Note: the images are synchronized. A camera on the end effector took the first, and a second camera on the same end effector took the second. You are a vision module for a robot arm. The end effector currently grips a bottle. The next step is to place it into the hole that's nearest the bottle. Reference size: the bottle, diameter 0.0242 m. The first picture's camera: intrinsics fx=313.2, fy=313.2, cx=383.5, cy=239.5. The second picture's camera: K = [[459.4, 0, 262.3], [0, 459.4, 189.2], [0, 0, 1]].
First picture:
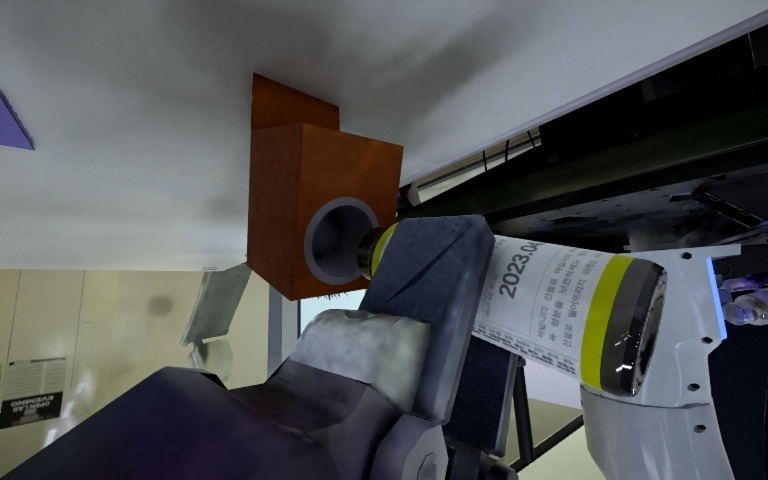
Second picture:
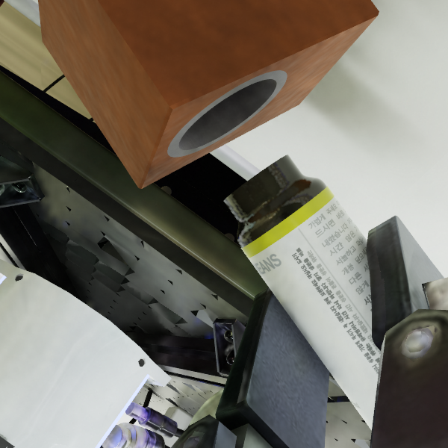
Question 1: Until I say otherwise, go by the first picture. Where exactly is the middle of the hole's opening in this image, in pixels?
(345, 241)

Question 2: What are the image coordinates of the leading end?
(379, 253)

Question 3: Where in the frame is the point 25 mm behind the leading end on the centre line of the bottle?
(438, 271)

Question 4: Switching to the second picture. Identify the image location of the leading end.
(256, 178)

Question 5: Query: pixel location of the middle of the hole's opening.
(228, 116)

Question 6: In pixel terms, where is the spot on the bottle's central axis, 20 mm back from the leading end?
(307, 249)

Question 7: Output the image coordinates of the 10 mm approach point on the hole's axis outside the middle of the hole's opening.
(253, 152)

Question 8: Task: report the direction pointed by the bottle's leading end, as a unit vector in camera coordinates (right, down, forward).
[-0.59, -0.81, 0.03]

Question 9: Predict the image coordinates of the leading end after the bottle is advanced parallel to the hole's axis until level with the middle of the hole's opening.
(220, 125)

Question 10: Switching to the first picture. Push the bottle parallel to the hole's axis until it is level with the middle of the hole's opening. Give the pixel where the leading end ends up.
(353, 244)

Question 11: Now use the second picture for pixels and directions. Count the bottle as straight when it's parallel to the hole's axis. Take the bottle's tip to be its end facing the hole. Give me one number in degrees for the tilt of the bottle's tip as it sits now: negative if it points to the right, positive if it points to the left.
+2°

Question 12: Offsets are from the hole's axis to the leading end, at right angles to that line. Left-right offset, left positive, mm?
2.8 mm

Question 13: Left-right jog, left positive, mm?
-2.8 mm

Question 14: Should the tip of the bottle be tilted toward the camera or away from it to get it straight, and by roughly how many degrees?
Away from the camera, 2°

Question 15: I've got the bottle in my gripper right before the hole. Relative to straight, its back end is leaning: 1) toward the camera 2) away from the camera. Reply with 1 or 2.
2

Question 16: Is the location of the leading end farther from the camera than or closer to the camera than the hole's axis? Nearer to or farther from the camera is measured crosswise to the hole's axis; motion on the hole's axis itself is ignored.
Farther

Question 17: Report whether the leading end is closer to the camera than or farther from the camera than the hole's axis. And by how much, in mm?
2.8 mm farther

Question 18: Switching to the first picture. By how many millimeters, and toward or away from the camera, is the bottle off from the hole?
4.0 mm away from the camera.

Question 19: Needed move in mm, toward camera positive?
4.0 mm
